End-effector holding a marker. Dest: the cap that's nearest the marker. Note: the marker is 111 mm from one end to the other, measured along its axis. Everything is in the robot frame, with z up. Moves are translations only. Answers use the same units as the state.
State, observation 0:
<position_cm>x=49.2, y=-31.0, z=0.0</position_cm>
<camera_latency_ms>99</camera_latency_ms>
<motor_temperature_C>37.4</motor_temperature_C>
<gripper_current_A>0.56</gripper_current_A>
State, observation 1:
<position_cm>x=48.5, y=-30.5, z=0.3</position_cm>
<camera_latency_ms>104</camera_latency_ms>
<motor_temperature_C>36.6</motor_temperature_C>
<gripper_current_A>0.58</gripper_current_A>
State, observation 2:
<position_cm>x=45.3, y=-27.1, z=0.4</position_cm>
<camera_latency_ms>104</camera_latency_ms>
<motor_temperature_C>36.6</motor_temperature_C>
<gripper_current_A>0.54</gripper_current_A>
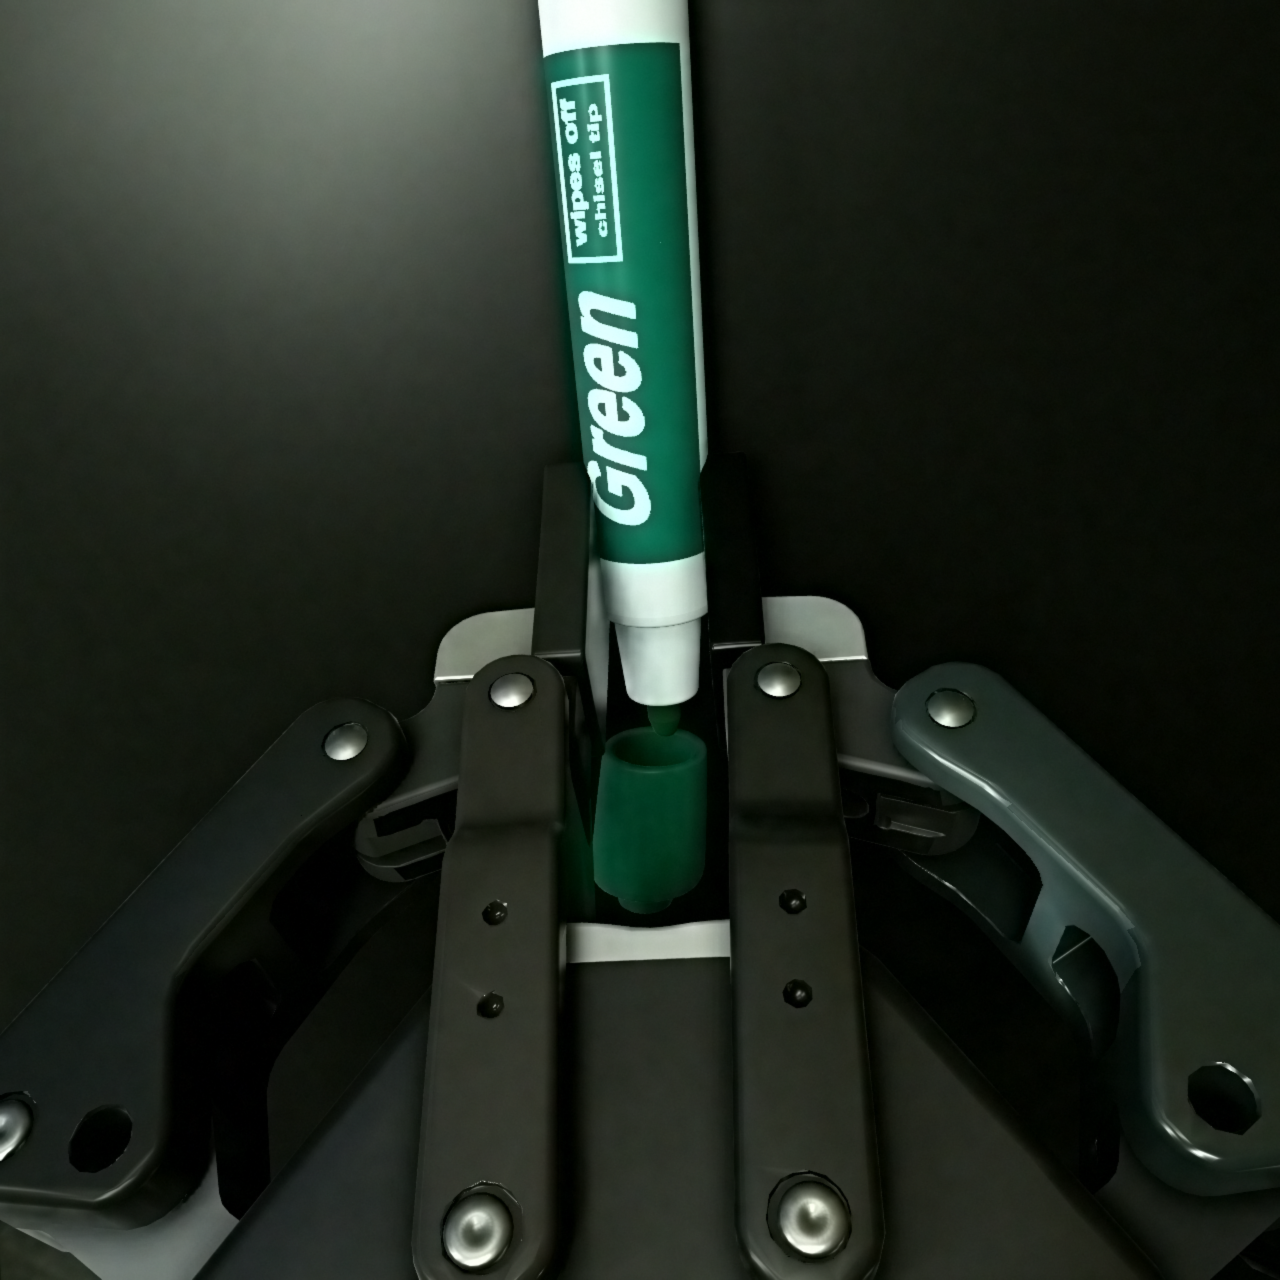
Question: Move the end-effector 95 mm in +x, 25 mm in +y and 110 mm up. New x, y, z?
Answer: x=54.8, y=-24.6, z=11.4
